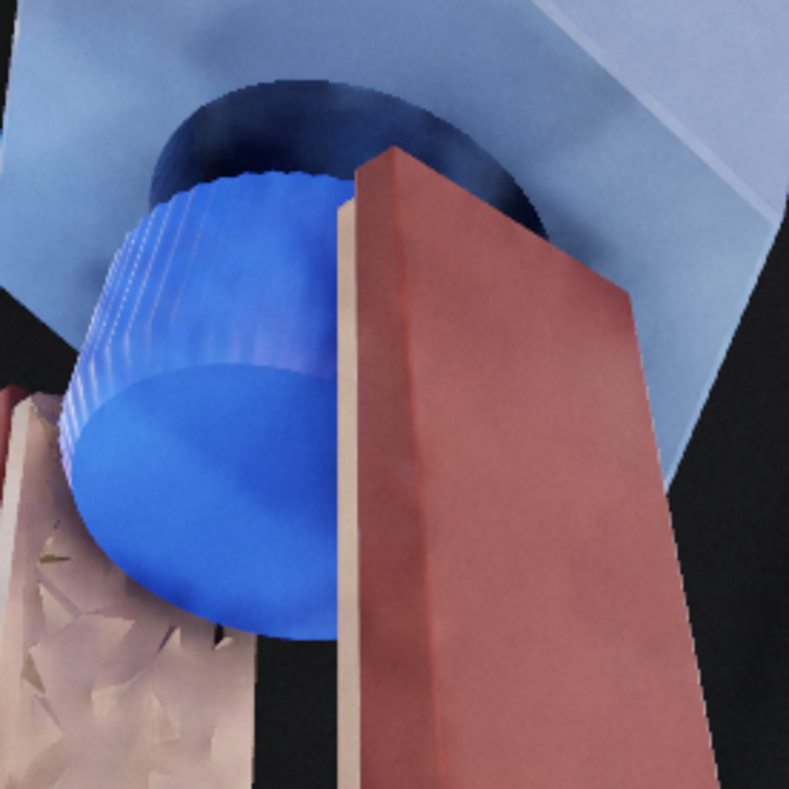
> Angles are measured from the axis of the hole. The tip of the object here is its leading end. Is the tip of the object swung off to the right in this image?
No.

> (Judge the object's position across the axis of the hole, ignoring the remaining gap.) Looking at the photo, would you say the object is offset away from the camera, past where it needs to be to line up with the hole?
Yes

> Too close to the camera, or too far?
Too far.
